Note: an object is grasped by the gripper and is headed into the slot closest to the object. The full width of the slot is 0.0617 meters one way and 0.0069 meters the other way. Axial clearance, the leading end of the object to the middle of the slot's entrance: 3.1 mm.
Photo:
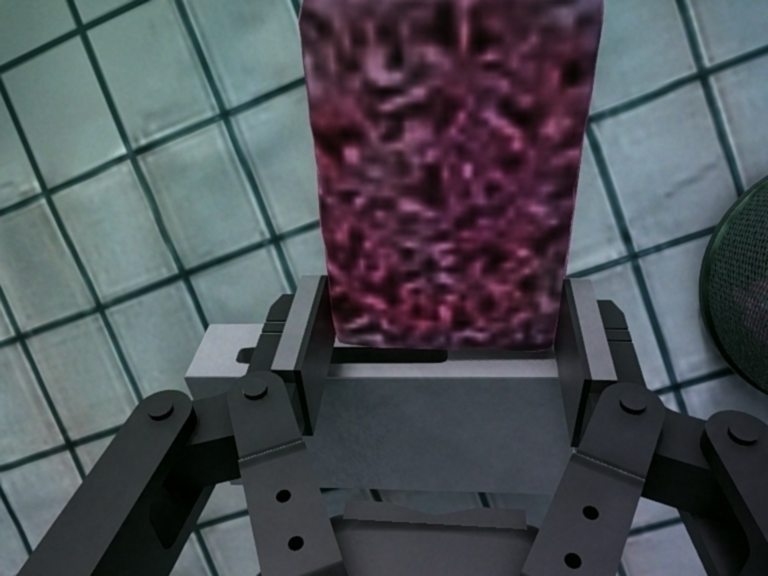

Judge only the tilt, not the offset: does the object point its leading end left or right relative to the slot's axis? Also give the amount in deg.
4° left
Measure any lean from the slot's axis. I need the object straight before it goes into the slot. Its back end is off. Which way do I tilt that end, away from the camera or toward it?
Toward the camera.
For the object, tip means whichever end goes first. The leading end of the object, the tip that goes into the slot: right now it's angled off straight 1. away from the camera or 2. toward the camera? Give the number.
2
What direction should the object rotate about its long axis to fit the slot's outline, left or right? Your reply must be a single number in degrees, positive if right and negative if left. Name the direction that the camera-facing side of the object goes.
-1
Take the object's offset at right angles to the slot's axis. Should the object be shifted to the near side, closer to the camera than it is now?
No
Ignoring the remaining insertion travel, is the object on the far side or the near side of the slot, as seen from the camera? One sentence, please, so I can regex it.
It is on the near side.
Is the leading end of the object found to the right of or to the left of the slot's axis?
right
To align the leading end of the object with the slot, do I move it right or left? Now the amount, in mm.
29.3 mm left
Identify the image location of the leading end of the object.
(444, 346)
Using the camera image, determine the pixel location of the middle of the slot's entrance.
(339, 355)
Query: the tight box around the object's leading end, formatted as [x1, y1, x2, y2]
[343, 339, 551, 354]
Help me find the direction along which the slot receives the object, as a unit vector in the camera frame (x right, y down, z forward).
[0.11, 0.78, 0.61]
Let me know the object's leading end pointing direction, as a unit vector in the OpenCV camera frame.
[0.05, 0.83, 0.56]
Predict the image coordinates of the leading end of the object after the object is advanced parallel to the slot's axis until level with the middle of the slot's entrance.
(444, 354)
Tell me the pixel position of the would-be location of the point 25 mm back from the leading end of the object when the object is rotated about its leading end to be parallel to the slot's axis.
(438, 274)
